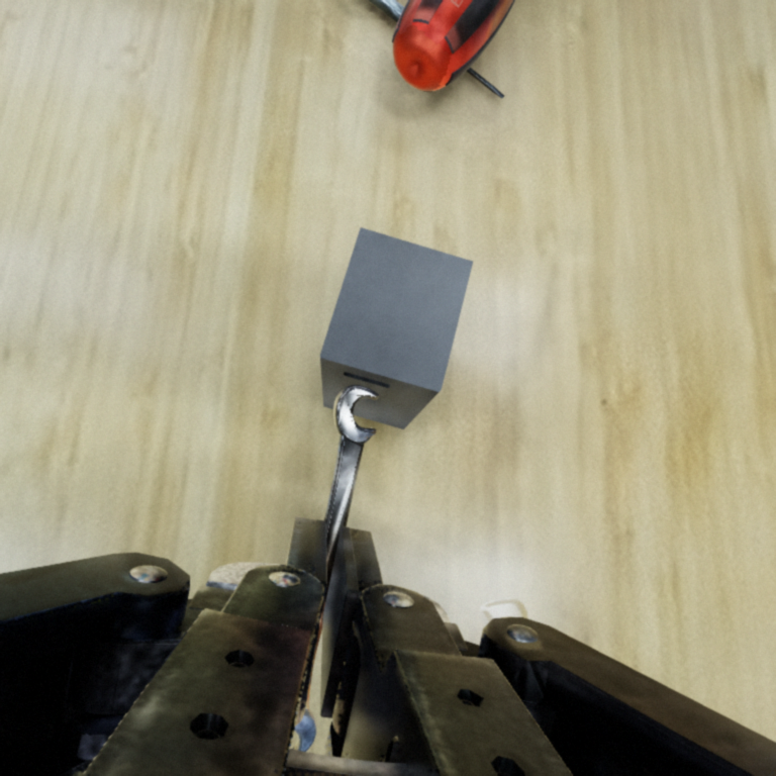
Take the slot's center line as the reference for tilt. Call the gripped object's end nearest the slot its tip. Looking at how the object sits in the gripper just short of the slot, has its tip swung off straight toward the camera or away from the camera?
Its tip has swung 15° toward the camera.
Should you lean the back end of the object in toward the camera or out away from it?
toward
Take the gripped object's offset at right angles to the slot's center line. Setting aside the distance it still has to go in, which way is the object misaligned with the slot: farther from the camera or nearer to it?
Nearer
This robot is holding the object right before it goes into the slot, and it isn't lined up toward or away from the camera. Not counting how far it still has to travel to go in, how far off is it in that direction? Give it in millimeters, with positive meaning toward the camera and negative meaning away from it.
+3.6 mm
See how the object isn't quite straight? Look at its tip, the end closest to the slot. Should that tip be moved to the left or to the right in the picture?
Right
